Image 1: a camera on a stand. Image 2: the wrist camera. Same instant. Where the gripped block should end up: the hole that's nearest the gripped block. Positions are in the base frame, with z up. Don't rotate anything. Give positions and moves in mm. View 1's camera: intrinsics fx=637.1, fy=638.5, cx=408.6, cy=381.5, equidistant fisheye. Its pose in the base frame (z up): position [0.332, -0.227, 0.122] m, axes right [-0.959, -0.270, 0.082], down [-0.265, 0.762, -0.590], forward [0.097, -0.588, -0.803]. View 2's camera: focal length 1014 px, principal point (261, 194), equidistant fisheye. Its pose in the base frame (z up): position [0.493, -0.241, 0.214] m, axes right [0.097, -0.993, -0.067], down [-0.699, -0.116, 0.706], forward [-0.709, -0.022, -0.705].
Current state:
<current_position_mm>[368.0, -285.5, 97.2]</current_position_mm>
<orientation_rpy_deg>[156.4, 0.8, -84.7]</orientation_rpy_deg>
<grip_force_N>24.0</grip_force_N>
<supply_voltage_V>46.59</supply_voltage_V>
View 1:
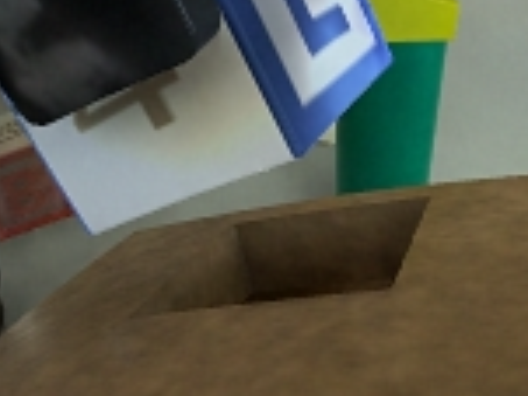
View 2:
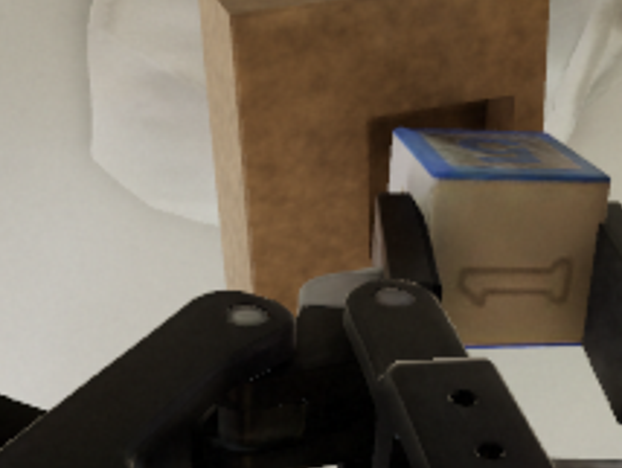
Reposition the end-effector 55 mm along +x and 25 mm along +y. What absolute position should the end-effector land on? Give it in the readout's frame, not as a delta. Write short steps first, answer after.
Now at [368.0, -285.5, 97.2]
Move by [55.0, 25.0, 0.0]
x: 368.0 + 55.0 = 423.0
y: -285.5 + 25.0 = -260.5
z: 97.2 + 0.0 = 97.2
Answer: [423.0, -260.5, 97.2]
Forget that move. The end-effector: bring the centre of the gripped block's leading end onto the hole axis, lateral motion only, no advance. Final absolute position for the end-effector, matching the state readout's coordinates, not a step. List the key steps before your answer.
Now at [368.0, -285.5, 97.2]
Move by [-1.3, -2.2, -0.2]
x: 368.0 - 1.3 = 366.7
y: -285.5 - 2.2 = -287.7
z: 97.2 - 0.2 = 97.0
Answer: [366.7, -287.7, 97.0]
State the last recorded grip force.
24.0 N
